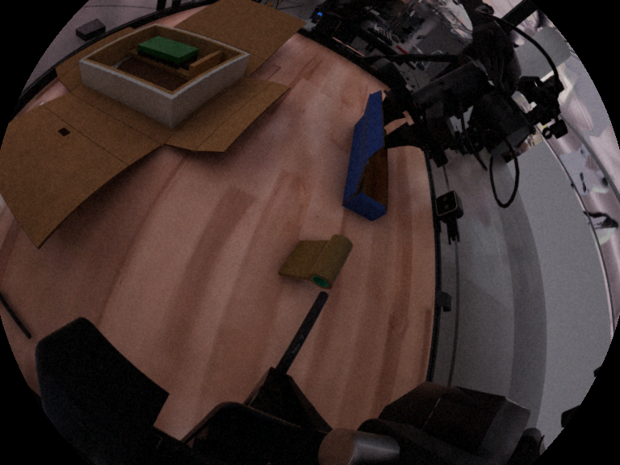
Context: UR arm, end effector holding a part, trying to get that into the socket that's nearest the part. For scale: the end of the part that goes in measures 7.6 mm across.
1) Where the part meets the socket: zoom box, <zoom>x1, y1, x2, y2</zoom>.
<zoom>280, 240, 380, 340</zoom>
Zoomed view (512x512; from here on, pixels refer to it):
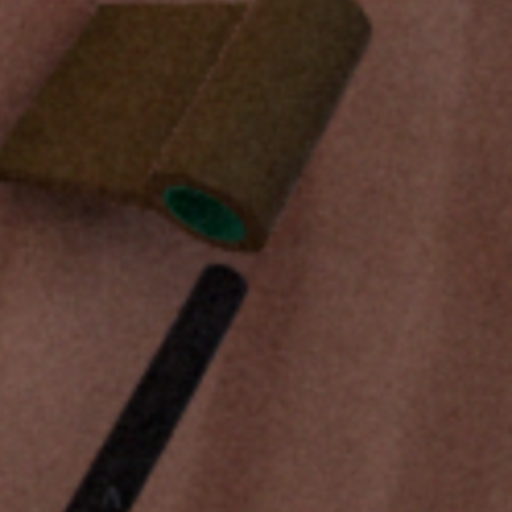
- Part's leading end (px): [231, 268]
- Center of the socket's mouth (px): [204, 214]
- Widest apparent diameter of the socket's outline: 81 px
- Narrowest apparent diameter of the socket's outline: 32 px
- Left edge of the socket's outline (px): [168, 194]
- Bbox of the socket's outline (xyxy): [168, 189, 240, 238]
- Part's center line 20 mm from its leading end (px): [163, 393]
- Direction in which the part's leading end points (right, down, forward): [0.47, -0.74, 0.48]
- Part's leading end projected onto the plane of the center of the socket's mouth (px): [257, 222]
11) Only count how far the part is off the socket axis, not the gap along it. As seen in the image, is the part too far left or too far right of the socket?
Too far right
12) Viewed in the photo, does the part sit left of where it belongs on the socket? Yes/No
No
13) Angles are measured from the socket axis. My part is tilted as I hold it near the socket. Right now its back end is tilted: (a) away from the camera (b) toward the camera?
a
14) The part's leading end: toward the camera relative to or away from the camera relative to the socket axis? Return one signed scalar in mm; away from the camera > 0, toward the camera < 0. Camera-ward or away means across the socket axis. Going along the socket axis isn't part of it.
-6.7
